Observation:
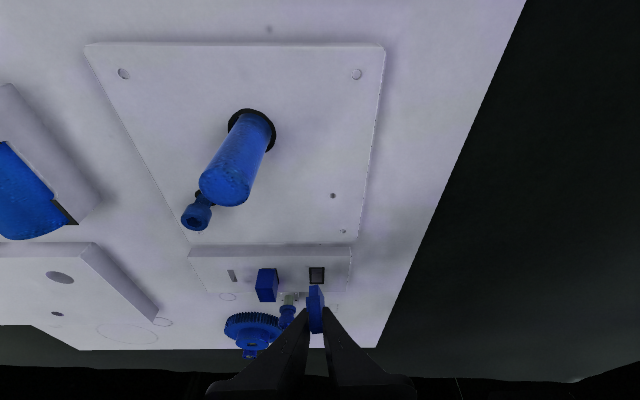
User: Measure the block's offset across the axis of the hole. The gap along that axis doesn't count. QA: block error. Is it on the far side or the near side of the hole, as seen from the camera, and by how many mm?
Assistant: Near side, 2.9 mm
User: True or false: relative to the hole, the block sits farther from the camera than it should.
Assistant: False
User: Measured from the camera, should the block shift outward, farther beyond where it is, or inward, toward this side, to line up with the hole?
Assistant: Outward
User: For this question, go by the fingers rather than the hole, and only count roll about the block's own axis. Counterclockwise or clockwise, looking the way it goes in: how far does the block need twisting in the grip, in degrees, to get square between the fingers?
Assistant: clockwise, 11.2 degrees
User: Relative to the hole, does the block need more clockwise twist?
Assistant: Yes.
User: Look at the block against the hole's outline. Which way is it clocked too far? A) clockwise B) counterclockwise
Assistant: B
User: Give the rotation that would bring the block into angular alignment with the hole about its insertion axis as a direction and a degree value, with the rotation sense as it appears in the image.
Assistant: clockwise 14.5 deg
